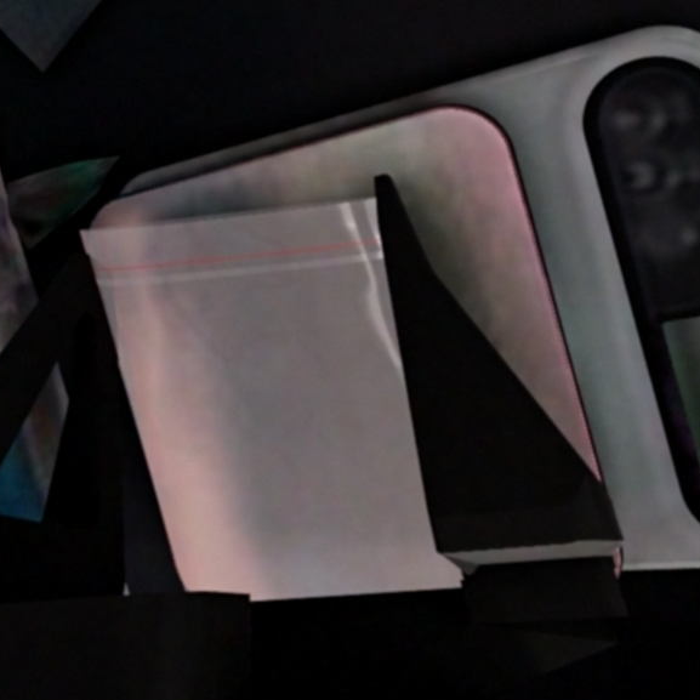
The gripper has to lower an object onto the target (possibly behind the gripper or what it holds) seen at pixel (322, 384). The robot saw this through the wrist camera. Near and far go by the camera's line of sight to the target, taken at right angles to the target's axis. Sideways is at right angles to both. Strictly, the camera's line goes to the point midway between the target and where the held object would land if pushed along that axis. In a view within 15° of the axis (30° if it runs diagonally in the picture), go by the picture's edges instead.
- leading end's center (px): (280, 419)
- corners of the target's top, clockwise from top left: (74, 207), (497, 88), (638, 609), (185, 615)
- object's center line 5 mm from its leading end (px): (275, 429)
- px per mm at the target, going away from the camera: 3.4
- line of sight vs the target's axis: 28°

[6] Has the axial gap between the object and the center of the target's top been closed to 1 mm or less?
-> no
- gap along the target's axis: 15.6 mm
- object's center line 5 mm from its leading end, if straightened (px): (274, 429)
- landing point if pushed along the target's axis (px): (298, 391)

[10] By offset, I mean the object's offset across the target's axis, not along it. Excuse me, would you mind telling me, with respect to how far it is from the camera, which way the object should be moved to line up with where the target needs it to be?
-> Nearer the camera

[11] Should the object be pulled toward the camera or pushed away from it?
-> pulled

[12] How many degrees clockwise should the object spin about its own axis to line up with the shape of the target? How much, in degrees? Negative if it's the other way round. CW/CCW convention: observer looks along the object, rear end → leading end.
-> -1

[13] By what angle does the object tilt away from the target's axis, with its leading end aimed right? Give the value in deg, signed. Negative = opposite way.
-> -4

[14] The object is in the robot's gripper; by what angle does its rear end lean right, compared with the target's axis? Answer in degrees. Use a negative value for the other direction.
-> 4
